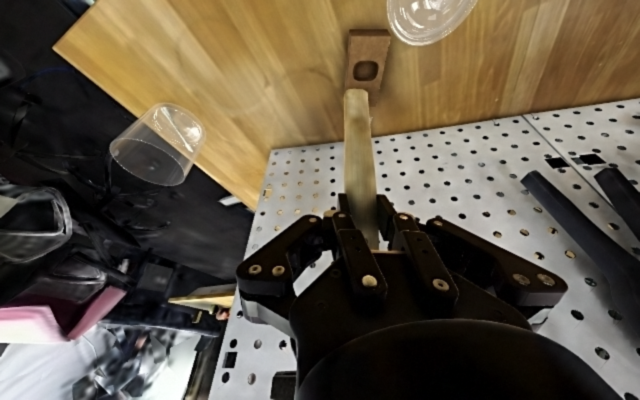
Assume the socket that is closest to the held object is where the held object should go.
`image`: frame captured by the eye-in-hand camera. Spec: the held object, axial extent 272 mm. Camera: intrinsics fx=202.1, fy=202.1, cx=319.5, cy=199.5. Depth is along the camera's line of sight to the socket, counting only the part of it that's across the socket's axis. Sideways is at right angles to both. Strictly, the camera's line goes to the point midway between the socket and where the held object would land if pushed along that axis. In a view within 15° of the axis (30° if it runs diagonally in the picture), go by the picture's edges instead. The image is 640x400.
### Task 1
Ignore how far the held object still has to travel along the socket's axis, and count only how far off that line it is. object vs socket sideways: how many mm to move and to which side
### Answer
17.0 mm, right

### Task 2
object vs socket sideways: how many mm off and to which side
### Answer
17.0 mm, left

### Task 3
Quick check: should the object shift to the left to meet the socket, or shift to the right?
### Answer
It should shift to the right.

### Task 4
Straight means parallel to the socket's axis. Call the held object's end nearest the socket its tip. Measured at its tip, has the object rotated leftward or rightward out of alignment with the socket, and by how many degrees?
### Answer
Rightward, 5°

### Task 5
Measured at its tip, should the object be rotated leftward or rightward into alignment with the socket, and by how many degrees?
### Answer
Leftward, 5°

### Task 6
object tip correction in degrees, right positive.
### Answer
-5

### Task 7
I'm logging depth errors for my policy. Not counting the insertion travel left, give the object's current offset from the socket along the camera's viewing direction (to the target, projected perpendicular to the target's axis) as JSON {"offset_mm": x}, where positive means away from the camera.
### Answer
{"offset_mm": 8.8}

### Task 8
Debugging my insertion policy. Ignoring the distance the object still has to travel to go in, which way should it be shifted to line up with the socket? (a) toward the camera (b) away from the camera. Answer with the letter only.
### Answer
a

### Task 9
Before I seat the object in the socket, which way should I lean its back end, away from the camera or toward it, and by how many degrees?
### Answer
Toward the camera, by 9 degrees.

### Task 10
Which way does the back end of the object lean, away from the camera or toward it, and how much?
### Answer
Away from the camera, 9 degrees.
